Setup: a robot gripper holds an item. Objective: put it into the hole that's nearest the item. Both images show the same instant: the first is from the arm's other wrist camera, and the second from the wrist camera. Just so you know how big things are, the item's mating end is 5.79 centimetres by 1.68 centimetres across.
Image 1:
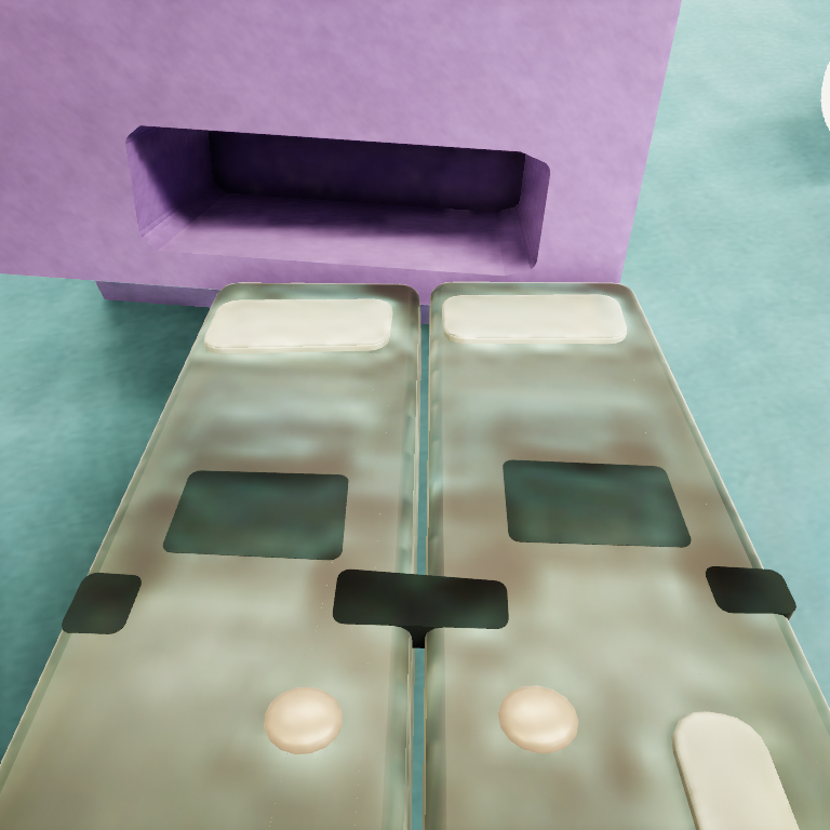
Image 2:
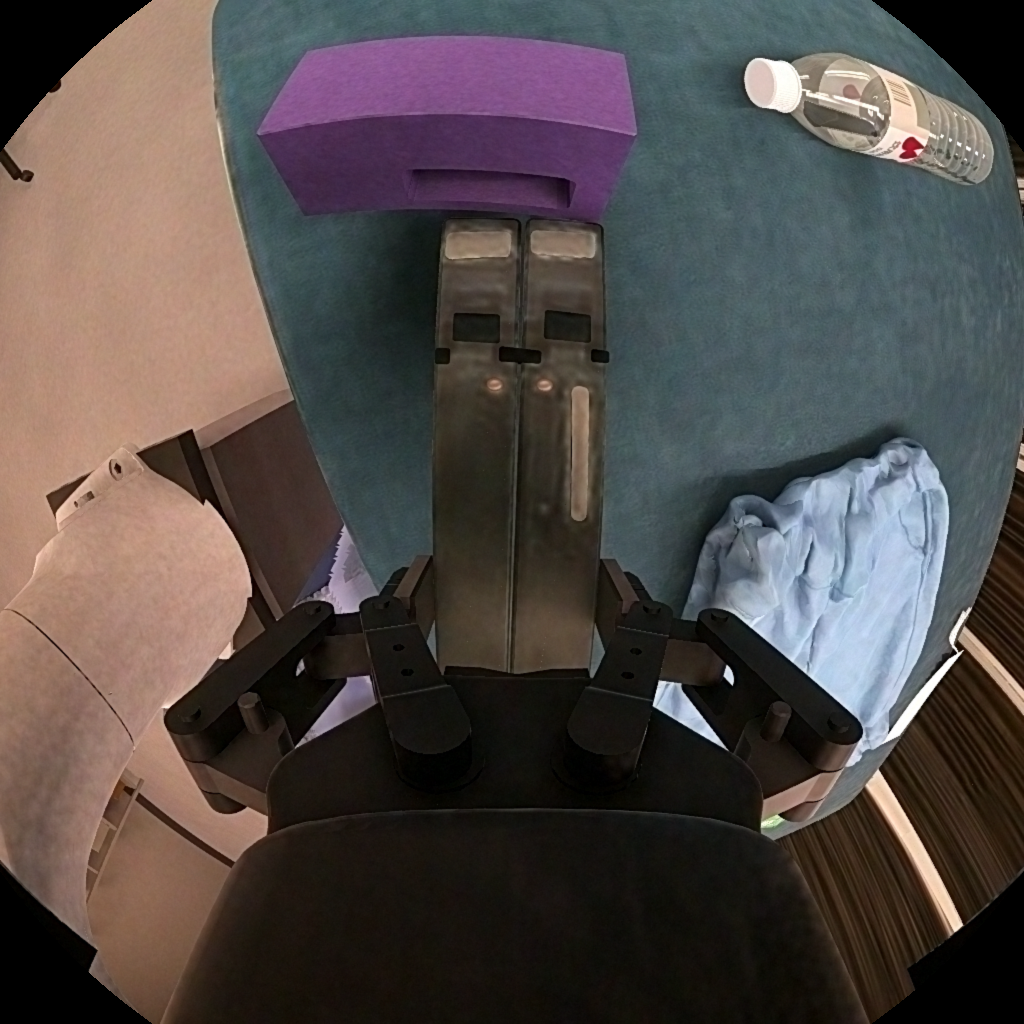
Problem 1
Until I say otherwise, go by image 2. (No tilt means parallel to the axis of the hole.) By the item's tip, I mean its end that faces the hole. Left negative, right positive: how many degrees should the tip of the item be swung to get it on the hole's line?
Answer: 2.6°
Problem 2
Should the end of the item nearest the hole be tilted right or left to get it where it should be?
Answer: right
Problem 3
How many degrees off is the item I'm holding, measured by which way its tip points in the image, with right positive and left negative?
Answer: -2.6°
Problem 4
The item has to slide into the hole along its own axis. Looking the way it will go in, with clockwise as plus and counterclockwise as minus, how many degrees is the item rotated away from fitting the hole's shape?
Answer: -3.5°
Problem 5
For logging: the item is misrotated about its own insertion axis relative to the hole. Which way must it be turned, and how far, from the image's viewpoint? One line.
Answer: clockwise 3.5 degrees
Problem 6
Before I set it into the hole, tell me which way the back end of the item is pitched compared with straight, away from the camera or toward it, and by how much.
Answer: Away from the camera by 8.1°
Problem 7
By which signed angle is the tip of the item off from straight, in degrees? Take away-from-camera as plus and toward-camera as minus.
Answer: -8.1°
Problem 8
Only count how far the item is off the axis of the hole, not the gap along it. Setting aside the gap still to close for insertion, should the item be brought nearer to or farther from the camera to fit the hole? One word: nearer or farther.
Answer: nearer
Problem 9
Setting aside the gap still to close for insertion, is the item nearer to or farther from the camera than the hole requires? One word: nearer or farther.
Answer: farther
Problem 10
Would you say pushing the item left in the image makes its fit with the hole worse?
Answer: No
